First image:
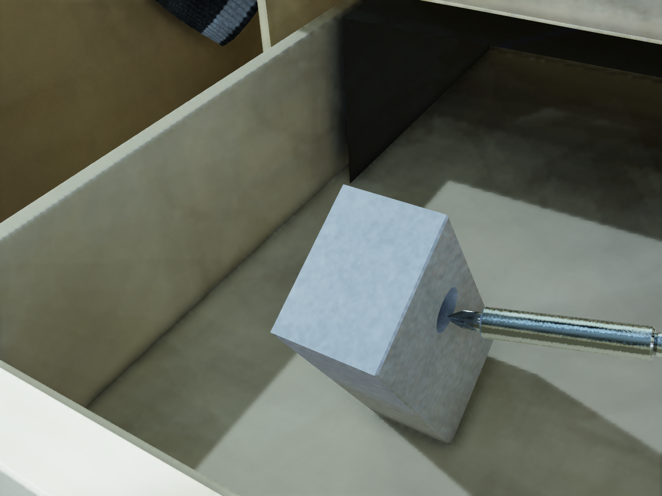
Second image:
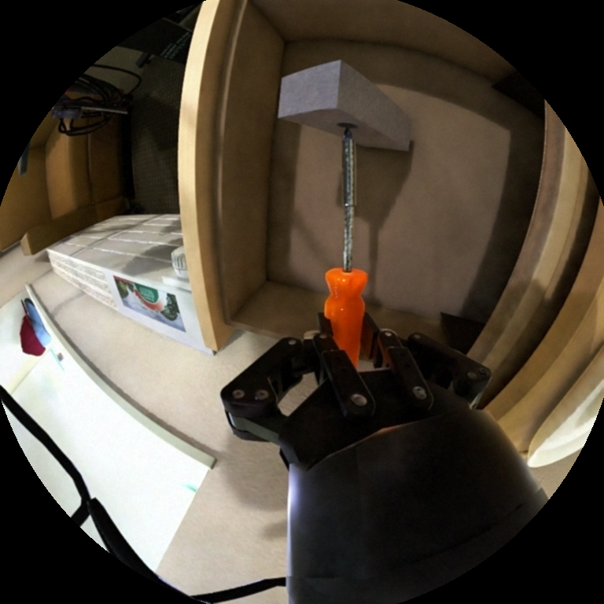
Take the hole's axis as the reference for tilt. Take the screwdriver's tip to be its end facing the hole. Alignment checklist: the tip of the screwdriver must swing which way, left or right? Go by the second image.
right

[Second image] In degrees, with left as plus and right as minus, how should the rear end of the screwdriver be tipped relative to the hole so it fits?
+6.8°

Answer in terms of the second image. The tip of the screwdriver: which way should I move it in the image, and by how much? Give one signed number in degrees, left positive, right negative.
-6.8°

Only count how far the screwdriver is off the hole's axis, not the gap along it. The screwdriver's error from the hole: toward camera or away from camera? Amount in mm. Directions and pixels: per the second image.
Away from camera, 2.9 mm.

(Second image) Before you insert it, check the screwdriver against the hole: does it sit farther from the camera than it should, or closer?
Farther

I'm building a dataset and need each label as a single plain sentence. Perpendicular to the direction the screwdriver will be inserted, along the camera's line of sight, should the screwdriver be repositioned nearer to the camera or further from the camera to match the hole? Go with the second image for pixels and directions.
It should be repositioned nearer to the camera.

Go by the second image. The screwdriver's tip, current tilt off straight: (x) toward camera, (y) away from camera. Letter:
y
